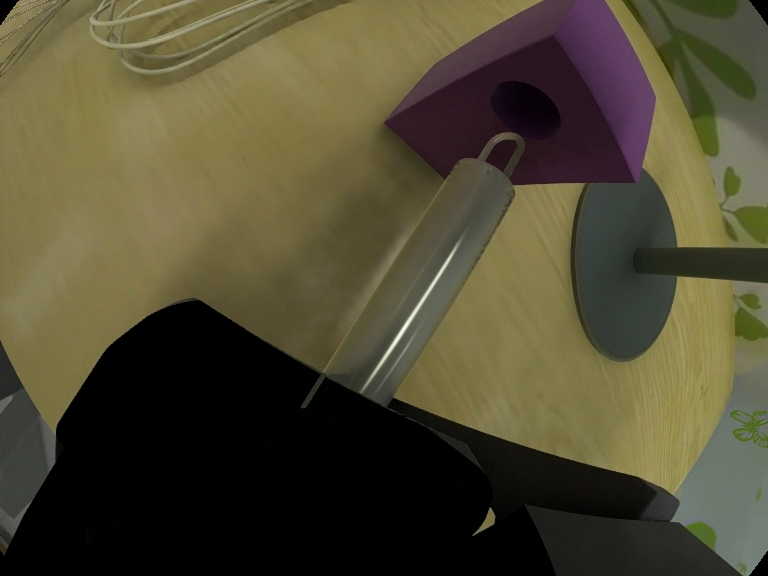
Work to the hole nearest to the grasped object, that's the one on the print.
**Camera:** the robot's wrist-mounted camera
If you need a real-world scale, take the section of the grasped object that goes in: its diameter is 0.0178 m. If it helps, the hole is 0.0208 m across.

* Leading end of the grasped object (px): (512, 133)
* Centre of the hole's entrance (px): (524, 111)
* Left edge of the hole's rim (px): (491, 92)
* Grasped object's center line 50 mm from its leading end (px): (425, 280)
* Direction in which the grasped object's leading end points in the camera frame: [0.53, -0.84, 0.05]
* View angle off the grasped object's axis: 52°
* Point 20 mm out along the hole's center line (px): (494, 161)
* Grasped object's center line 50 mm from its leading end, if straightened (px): (422, 277)
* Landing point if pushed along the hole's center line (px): (516, 127)

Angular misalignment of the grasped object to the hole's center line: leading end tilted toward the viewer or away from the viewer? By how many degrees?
Toward, 1°

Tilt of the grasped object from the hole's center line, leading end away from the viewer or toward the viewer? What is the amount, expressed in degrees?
Toward, 1°

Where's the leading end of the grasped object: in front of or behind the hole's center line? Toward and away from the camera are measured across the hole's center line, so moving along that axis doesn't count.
Behind

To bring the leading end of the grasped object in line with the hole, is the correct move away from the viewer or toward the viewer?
Toward

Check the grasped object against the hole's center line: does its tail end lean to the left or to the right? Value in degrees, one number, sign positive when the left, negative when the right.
-1
